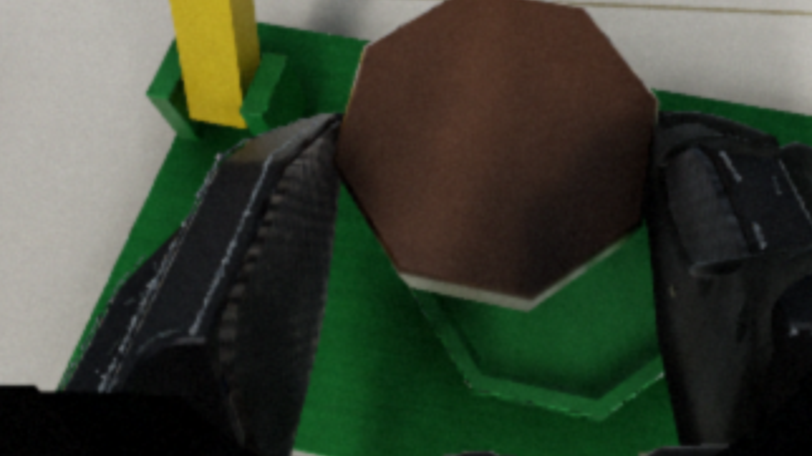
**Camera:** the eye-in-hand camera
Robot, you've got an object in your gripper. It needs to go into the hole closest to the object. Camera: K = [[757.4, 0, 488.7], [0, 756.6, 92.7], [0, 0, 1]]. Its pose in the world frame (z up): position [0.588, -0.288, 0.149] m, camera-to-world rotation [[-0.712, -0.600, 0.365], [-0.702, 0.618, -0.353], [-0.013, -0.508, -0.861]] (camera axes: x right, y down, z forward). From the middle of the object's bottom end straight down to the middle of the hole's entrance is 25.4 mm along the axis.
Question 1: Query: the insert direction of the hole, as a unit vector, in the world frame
[0.00, 0.00, -1.00]
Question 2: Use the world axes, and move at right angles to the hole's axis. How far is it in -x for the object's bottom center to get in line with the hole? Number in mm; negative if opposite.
13
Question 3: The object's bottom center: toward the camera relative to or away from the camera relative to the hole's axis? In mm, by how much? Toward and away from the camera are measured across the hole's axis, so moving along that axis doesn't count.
5 mm away
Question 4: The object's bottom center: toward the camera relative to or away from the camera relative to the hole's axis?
Away
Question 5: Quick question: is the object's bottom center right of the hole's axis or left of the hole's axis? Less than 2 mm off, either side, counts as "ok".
Left
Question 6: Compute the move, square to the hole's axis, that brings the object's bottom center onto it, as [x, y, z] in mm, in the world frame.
[-13.2, -3.7, 0.0]
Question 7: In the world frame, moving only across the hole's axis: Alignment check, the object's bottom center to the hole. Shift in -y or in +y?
-y
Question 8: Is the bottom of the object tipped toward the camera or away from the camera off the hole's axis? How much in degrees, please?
10° away
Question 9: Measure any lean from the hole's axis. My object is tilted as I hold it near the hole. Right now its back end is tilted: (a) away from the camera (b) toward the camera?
b
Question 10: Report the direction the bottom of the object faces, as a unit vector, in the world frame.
[0.13, -0.12, -0.98]
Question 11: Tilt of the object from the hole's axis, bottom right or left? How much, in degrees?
2° left
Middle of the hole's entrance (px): [561, 253]
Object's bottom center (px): [496, 163]
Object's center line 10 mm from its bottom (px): [497, 146]
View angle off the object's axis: 15°
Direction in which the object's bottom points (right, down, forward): [0.01, 0.35, 0.94]
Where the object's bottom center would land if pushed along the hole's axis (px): [497, 220]
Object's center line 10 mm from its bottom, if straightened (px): [496, 135]
